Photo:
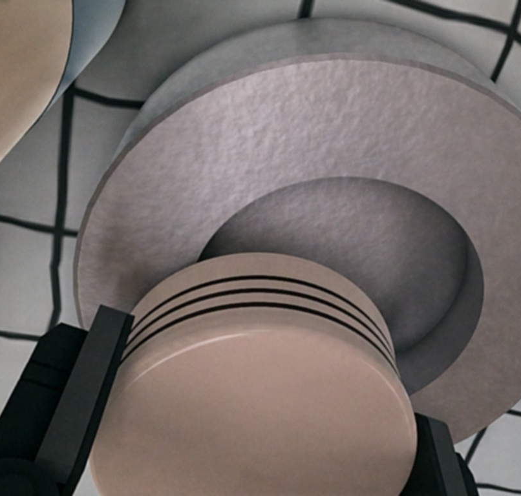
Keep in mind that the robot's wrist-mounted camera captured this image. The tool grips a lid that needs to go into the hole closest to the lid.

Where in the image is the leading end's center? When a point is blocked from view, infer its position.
[257, 373]
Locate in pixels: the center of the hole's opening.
[337, 310]
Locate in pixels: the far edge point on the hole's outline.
[338, 415]
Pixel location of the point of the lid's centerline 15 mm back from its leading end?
[257, 419]
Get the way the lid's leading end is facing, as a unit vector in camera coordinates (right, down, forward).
[-0.09, -0.47, 0.88]
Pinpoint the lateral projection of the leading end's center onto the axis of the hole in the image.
[339, 325]
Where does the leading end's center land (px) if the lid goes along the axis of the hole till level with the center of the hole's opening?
[257, 357]
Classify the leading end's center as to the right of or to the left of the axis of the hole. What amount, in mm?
19 mm left
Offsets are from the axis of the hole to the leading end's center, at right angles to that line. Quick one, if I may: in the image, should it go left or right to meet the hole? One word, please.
right
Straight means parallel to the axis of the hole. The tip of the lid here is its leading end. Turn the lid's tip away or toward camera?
toward
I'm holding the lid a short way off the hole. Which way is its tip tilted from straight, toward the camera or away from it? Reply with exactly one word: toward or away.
away
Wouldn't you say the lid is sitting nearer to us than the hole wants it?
No
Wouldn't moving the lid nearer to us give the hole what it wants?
Yes
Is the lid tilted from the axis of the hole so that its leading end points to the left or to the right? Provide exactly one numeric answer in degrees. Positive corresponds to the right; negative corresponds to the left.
-1
